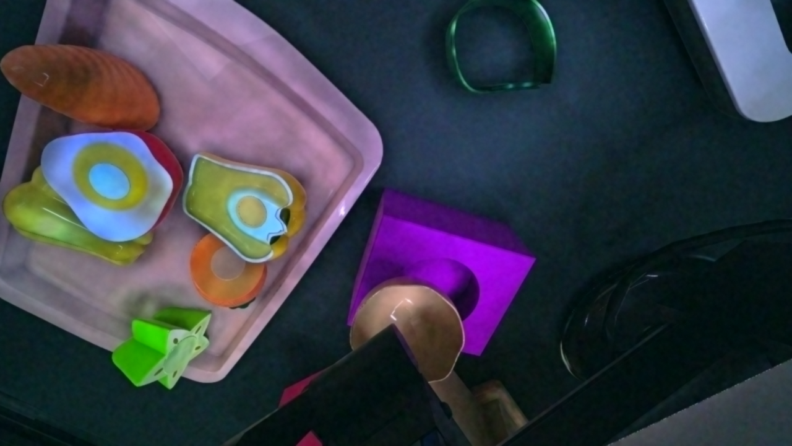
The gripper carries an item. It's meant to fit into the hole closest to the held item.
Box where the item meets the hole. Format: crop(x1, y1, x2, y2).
crop(300, 166, 580, 446)
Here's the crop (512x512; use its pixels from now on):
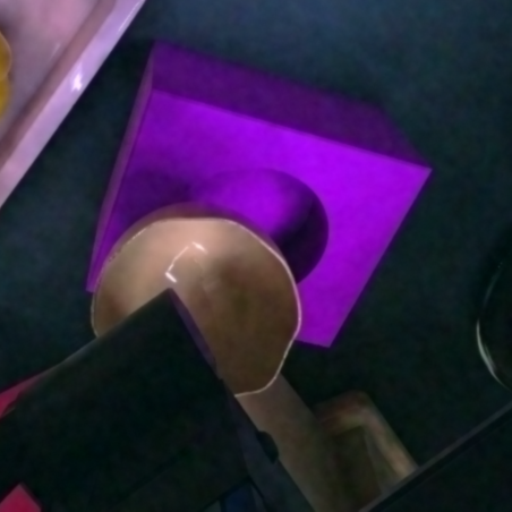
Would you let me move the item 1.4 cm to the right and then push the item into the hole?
No. Tilt the item's back end 14° away from the viewer, pivoting on its leading end. Then make that move, and slide it straight in.
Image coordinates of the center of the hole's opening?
(246, 237)
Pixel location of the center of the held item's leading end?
(195, 256)
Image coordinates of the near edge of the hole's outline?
(238, 167)
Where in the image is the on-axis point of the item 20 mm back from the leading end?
(195, 294)
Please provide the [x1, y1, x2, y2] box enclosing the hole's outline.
[165, 166, 328, 300]
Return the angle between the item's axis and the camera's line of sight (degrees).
25
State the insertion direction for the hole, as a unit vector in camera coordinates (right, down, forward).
[-0.01, -0.41, 0.91]
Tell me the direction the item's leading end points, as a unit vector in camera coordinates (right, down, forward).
[0.03, -0.17, 0.98]
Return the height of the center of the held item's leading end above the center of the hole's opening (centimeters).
0.5
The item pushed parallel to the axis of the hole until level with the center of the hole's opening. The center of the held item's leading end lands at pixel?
(194, 243)
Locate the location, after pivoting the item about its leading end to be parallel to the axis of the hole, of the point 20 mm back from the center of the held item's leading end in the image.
(198, 312)
